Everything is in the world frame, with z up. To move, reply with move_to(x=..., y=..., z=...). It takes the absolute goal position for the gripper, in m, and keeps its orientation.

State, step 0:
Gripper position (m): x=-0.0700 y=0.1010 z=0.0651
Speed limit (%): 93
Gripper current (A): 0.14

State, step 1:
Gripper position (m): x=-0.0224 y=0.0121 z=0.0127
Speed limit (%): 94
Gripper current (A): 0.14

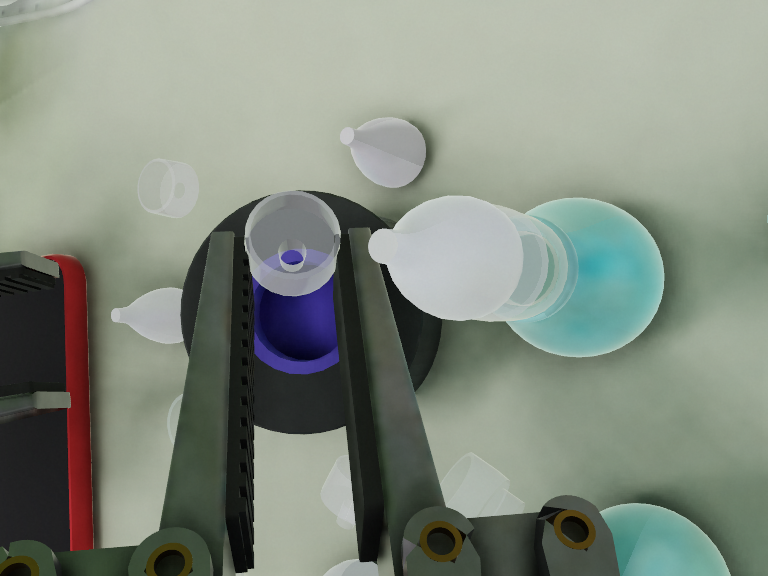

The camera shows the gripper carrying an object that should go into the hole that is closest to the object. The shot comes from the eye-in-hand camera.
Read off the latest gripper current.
0.14 A
